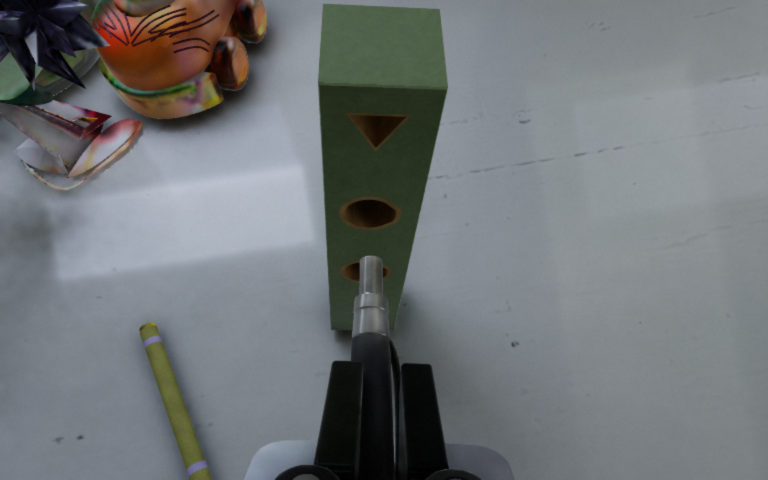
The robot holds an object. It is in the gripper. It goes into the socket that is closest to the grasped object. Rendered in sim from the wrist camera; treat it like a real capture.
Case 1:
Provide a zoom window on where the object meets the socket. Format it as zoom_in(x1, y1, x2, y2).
zoom_in(180, 60, 540, 420)
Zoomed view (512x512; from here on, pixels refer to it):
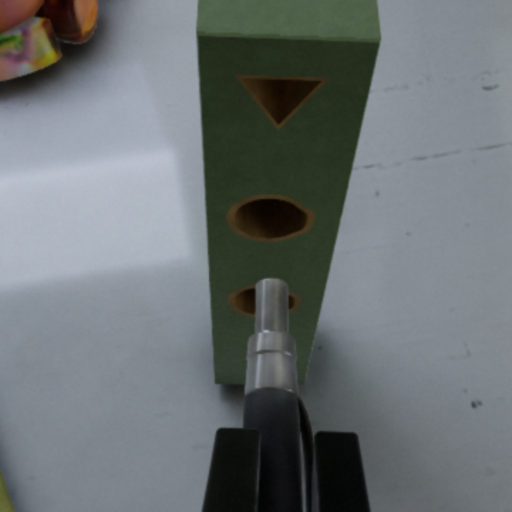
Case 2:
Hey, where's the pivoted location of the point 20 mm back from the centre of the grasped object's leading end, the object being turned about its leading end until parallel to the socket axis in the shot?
(272, 383)
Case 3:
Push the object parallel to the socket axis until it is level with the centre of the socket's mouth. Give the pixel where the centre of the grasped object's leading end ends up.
(271, 190)
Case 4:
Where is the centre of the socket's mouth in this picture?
(271, 219)
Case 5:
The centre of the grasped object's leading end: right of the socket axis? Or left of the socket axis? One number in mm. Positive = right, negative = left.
0.1
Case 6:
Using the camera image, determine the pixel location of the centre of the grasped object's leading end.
(271, 284)
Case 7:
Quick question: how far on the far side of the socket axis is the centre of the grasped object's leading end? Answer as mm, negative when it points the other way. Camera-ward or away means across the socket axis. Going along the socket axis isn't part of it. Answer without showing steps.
-10.8
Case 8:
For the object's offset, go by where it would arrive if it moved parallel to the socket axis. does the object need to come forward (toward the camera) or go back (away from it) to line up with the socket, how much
back, 10.8 mm
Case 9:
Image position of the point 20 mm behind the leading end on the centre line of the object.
(271, 385)
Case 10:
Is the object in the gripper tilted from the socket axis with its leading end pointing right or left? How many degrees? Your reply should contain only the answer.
right, 0.4°
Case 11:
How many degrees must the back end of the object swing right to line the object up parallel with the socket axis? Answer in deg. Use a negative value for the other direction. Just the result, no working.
0.4
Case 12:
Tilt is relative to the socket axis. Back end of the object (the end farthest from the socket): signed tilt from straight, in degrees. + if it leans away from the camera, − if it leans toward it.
3.2°
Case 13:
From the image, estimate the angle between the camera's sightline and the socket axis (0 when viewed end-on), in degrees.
56.7°
